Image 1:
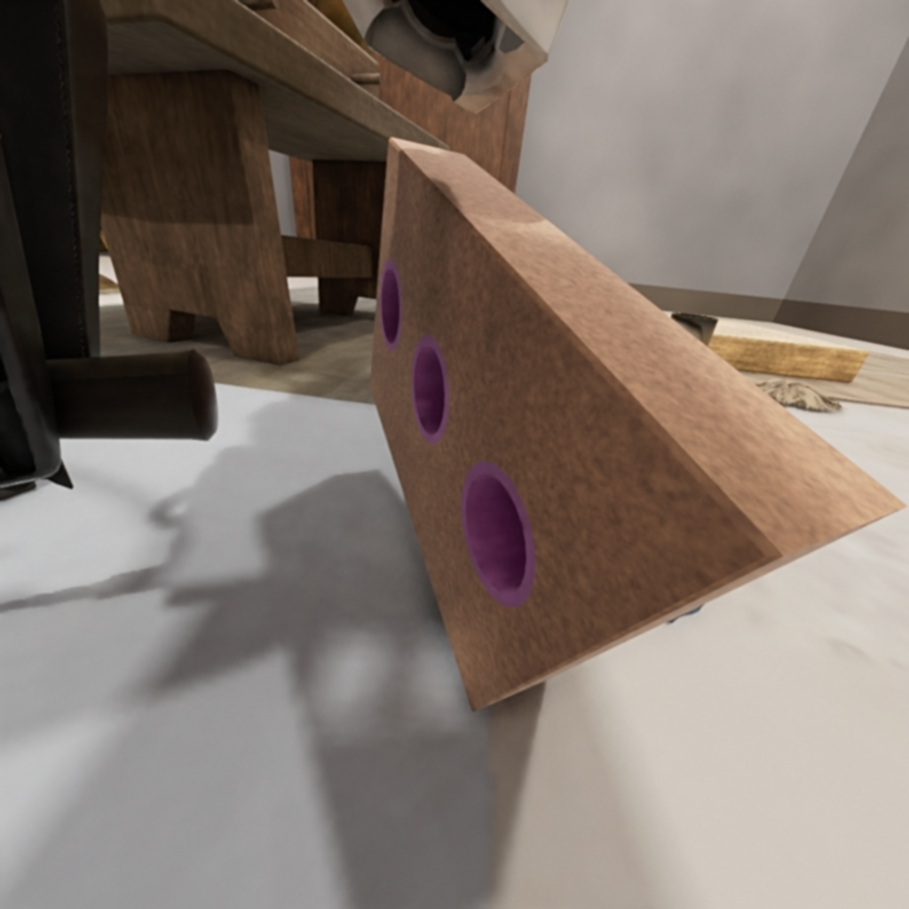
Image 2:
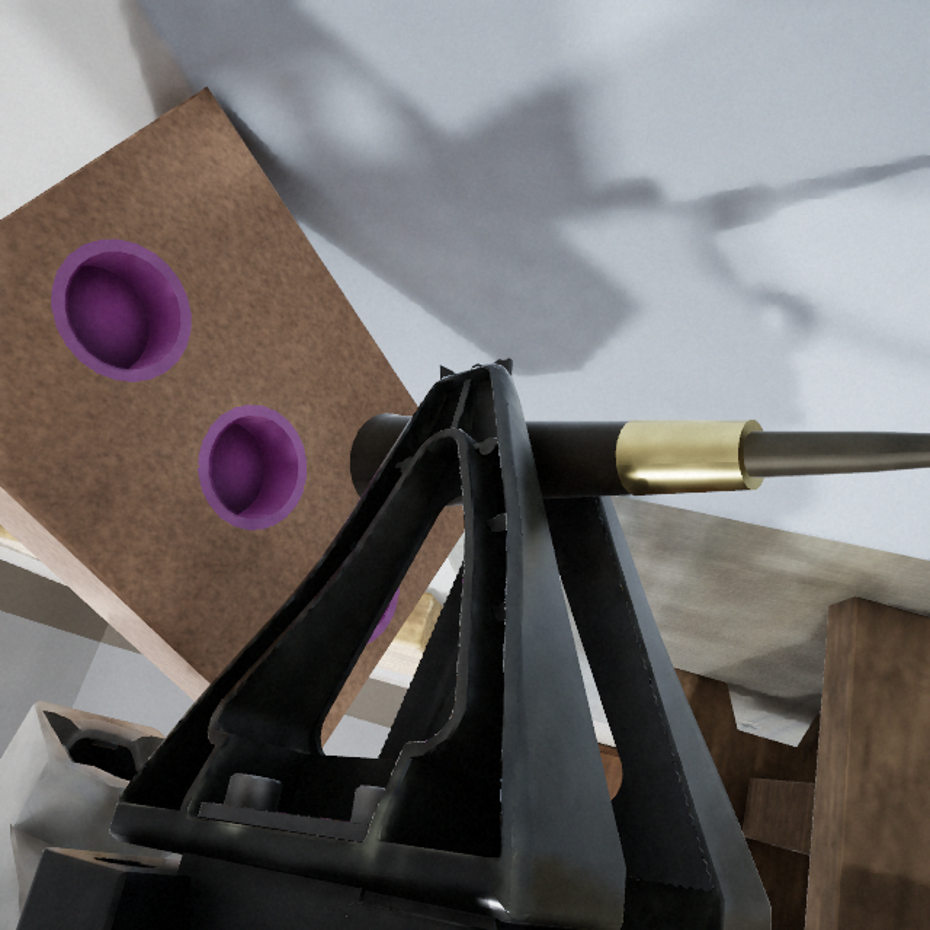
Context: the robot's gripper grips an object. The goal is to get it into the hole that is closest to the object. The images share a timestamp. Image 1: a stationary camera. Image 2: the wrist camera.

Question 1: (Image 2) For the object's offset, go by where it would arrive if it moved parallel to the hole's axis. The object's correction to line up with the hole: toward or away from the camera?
Away
